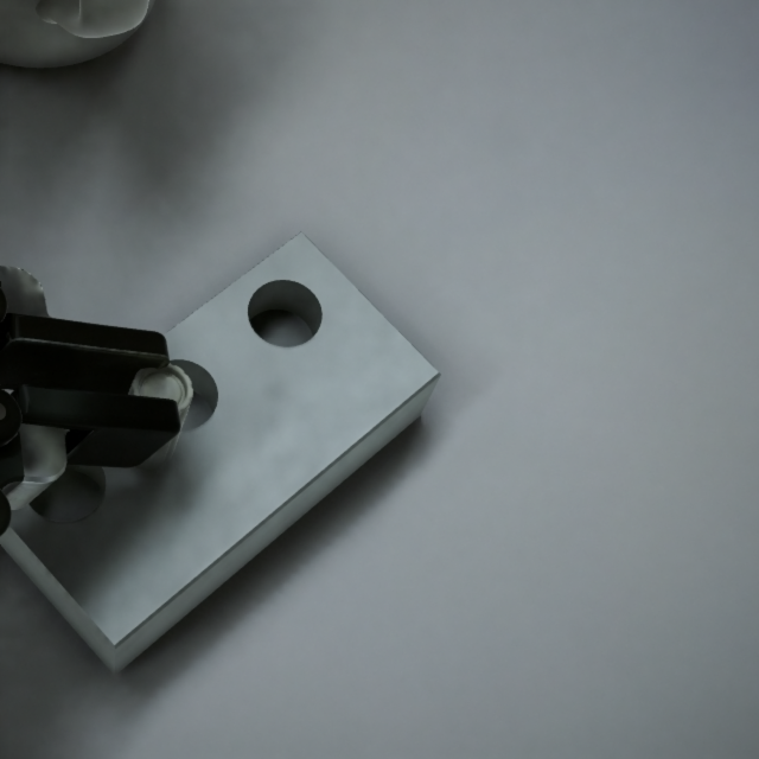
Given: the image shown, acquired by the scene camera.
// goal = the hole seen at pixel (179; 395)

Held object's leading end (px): x=144, y=442
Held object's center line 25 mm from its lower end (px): x=161, y=394
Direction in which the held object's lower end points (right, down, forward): [-0.28, 0.45, 0.85]
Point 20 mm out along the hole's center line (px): x=183, y=360
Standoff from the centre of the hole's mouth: 1.2 mm
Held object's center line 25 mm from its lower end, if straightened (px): x=147, y=401
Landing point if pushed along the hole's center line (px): x=144, y=443
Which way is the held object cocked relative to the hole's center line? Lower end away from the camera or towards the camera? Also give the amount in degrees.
Towards, 5 degrees
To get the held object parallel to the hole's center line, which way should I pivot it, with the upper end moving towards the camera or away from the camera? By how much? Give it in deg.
Towards, 5 degrees
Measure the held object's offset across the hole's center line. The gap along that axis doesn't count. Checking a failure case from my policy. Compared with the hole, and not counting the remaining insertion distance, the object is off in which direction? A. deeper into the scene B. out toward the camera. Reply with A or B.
B
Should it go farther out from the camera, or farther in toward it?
Farther out from the camera, 13.1 mm.
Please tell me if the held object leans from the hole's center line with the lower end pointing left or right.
Left
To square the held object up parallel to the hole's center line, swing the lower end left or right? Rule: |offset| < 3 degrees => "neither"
Right
